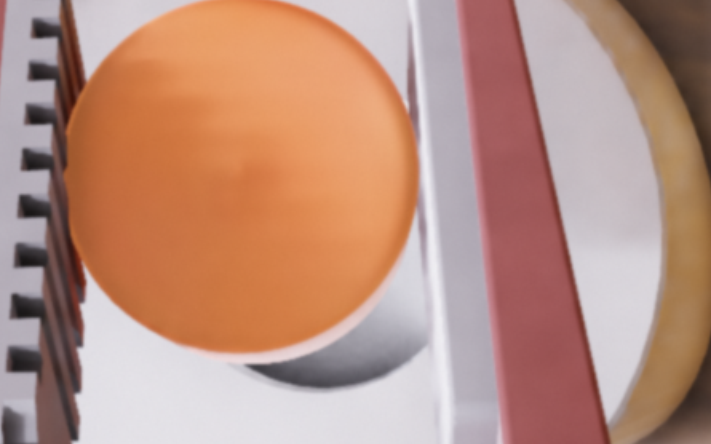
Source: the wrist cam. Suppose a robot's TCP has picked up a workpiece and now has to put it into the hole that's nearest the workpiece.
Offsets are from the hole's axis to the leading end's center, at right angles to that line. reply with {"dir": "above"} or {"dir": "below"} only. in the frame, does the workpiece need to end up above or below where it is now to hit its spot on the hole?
{"dir": "below"}

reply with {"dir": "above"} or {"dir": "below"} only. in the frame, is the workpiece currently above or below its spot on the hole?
{"dir": "above"}

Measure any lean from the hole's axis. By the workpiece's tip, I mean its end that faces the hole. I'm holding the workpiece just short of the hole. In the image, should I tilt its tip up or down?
Up

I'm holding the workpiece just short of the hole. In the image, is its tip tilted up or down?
Down

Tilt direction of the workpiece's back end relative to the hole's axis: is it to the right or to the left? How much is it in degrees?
Right, 2°

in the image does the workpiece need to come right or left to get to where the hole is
right

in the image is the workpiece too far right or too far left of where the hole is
too far left
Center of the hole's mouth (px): (316,231)
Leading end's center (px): (252,203)
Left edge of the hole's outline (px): (158,232)
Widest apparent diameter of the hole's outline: 319 px
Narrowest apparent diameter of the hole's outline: 316 px
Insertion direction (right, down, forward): [0.07, 0.13, 0.99]
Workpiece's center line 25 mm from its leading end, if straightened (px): (228,182)
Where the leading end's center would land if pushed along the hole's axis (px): (271,219)
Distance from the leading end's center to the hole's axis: 0.46 cm
